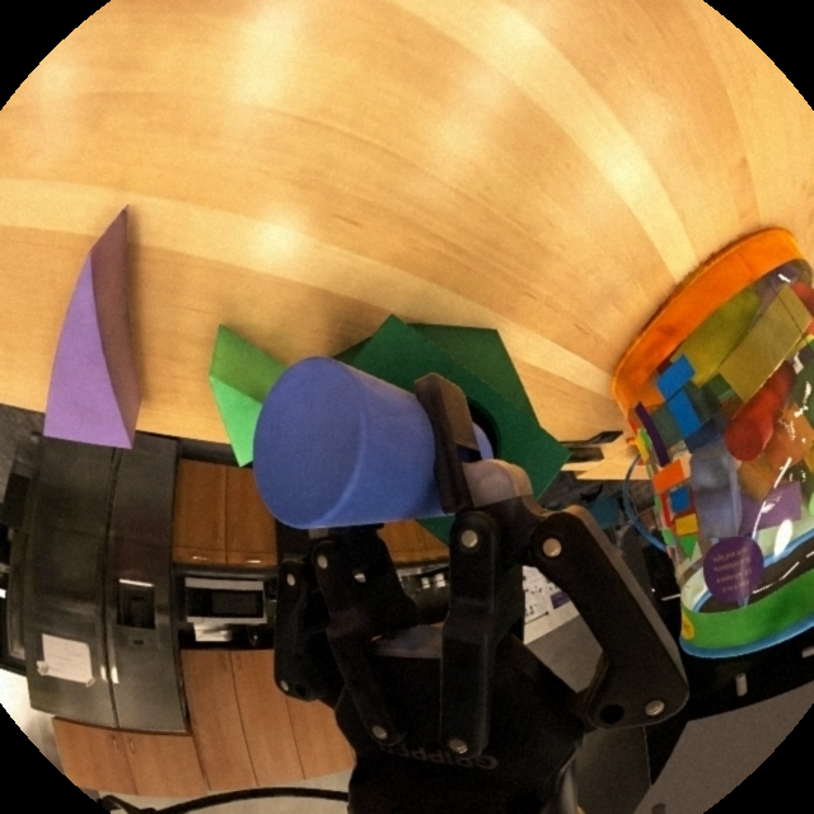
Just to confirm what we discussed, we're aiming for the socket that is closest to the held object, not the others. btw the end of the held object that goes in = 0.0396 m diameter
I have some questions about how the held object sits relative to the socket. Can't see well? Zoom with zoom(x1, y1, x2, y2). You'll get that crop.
zoom(210, 260, 680, 730)
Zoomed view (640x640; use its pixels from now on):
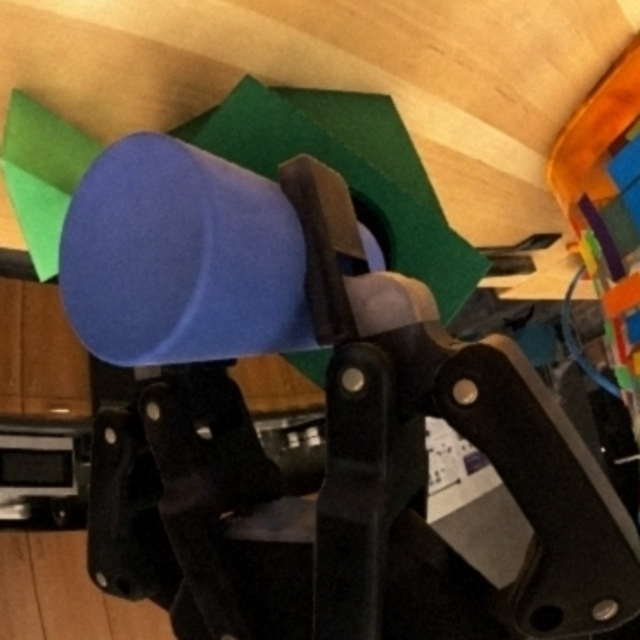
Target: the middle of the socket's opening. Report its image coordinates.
[326, 253]
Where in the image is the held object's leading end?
[323, 278]
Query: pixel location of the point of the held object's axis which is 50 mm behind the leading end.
[214, 258]
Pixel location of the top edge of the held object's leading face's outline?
[325, 211]
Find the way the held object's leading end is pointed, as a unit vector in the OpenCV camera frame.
[0.54, 0.22, 0.81]
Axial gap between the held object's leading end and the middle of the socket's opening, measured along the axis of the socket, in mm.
Can't tell exactly when looking along the axis: roughly 0 to 14 mm. A look from the side would settle it.
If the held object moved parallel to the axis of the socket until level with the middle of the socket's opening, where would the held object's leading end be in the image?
[323, 278]
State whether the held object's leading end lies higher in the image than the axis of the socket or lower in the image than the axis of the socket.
Lower
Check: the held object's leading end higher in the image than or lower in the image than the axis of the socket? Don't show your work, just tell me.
Lower
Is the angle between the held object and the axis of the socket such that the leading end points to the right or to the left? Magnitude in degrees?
Right, 25°
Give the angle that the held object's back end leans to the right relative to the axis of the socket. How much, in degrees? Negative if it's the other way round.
-25
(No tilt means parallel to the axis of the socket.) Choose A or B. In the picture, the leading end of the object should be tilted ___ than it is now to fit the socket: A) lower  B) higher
B
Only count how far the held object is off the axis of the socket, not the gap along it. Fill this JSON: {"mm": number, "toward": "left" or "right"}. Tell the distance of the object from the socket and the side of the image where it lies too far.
{"mm": 1, "toward": "left"}
